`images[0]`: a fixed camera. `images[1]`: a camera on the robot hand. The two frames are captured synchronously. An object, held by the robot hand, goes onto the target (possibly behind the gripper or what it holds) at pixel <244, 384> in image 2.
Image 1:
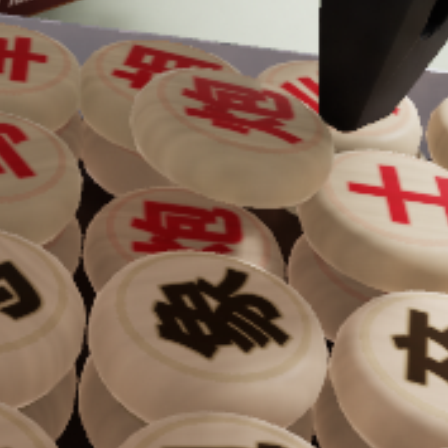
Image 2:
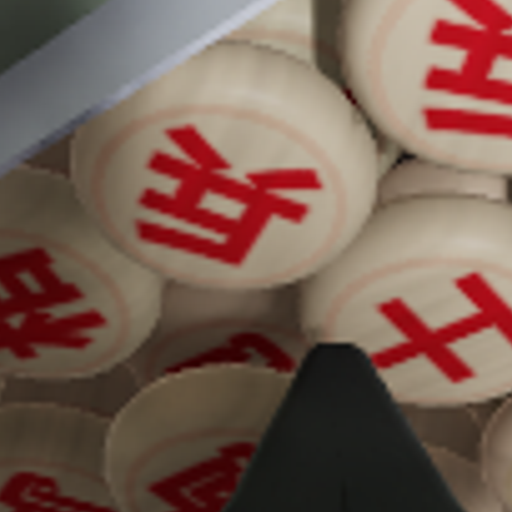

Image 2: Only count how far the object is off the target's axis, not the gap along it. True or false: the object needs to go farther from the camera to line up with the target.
True
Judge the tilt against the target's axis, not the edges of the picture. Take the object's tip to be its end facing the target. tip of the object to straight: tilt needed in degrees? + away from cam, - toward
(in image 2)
-5°
